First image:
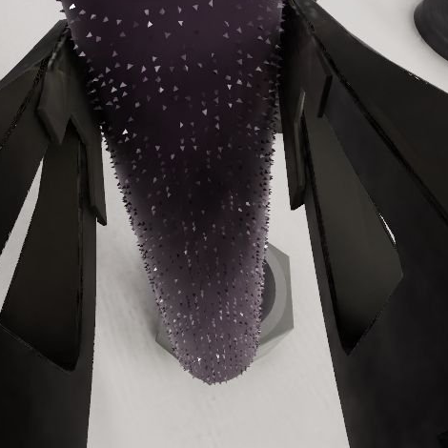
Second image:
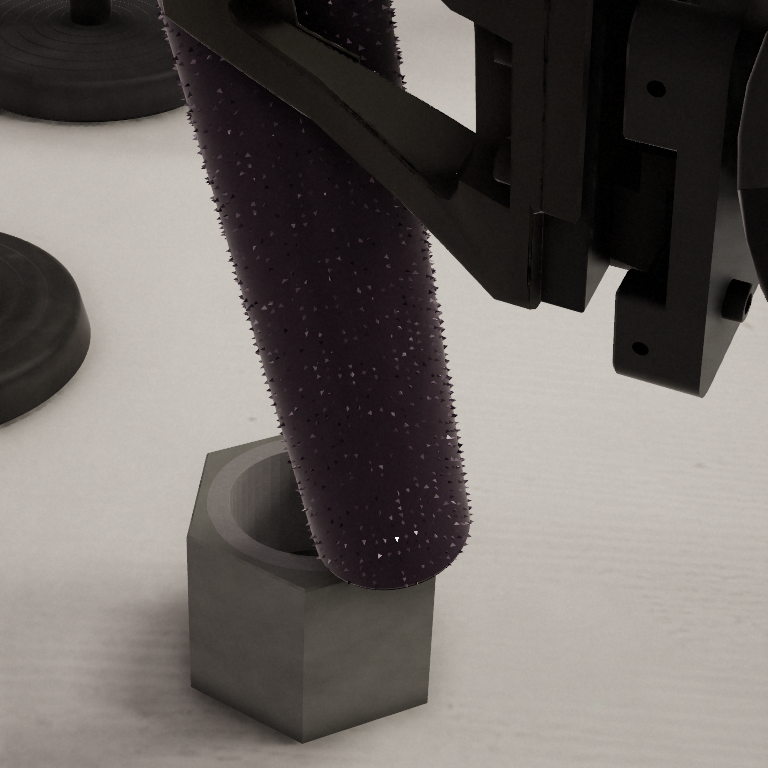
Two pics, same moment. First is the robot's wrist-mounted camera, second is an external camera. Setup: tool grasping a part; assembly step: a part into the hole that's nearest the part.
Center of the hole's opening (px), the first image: (231, 282)
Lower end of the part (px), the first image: (215, 336)
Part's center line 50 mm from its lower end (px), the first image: (208, 282)
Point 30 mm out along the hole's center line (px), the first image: (247, 256)
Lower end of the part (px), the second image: (393, 532)
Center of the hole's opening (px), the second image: (318, 500)
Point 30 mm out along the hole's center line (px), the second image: (320, 394)
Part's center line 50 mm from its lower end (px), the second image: (356, 369)
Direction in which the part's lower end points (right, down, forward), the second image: [0.15, 0.72, 0.68]
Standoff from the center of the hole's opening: 8 mm
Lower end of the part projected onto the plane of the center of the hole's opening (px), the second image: (391, 560)
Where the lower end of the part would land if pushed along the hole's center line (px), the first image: (211, 341)
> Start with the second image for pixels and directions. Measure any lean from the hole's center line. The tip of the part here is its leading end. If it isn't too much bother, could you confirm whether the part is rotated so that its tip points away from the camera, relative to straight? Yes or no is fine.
Yes
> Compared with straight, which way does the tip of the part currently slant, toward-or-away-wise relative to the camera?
Away from the camera
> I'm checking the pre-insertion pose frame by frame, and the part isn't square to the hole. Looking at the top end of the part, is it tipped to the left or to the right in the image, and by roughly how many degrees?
To the left, about 11°
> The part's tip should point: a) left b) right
a
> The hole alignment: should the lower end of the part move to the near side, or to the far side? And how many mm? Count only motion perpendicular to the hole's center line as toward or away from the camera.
Far side, 21 mm
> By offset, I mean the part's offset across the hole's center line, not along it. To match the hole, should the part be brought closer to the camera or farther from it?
Farther
